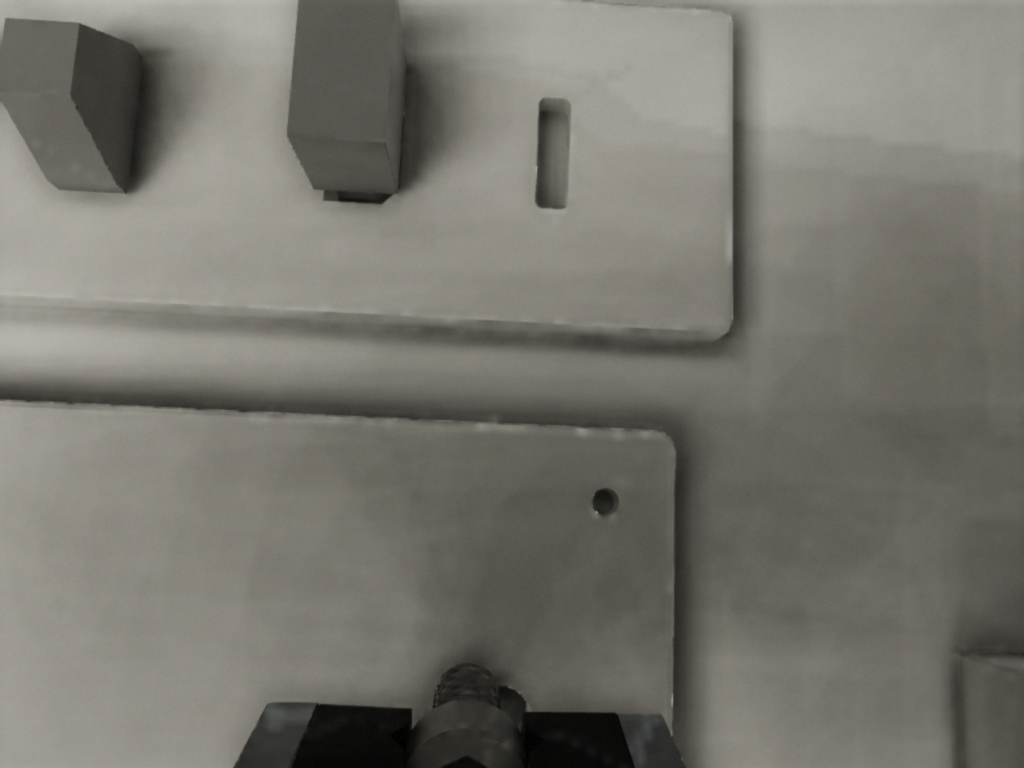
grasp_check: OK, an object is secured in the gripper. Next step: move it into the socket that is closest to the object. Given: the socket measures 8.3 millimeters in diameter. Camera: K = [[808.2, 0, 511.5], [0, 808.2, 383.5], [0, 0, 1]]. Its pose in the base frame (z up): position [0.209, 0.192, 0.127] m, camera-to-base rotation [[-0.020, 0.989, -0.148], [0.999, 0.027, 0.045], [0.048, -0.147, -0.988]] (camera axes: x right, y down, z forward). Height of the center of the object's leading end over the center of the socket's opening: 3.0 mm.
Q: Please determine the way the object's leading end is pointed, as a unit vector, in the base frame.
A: [-0.11, 0.00, -0.99]
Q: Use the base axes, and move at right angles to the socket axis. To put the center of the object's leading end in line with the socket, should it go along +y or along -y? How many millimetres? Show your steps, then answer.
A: Move right ≈ 4.2 mm, along [-0.02, 1.00, 0.00]
Move down in the image ≈ 3.9 mm, along [1.00, 0.02, 0.00]
y: 4.2 × 1.0 + 3.9 × 0.02 = 4.3 mm
Final answer: +y, 4.3 mm
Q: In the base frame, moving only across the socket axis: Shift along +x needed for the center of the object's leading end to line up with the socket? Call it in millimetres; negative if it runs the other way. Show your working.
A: Move right ≈ 4.2 mm, along [-0.02, 1.00, 0.00]
Move down in the image ≈ 3.9 mm, along [1.00, 0.02, 0.00]
x: 4.2 × -0.02 + 3.9 × 1.0 = 3.8 mm
Final answer: 3.8
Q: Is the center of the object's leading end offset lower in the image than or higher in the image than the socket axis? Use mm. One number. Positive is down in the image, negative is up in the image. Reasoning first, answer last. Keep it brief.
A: Leading end at (467, 694), socket at (499, 719)
Gap along the axis ≈ 3.0 mm
Pushed straight in, it lands at (467, 689)
Its miss has a component of 30.8 px up in the image
Scale that way ≈ 7.92 px/mm
Offset = 30.8 / 7.92 = 3.9 mm
Final answer: -3.9
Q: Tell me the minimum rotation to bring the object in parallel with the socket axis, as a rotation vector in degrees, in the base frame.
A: [0, -6, 0]
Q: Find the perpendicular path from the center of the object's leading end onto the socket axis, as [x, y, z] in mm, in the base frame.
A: [3.8, 4.3, 0.0]
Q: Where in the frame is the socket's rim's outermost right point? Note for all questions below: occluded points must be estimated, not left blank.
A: (531, 719)
